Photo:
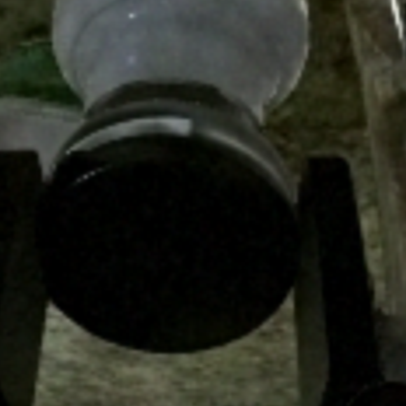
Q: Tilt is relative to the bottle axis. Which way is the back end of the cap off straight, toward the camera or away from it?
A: Toward the camera, by 20°.
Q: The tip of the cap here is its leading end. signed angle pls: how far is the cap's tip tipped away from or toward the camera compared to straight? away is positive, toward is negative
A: +20°
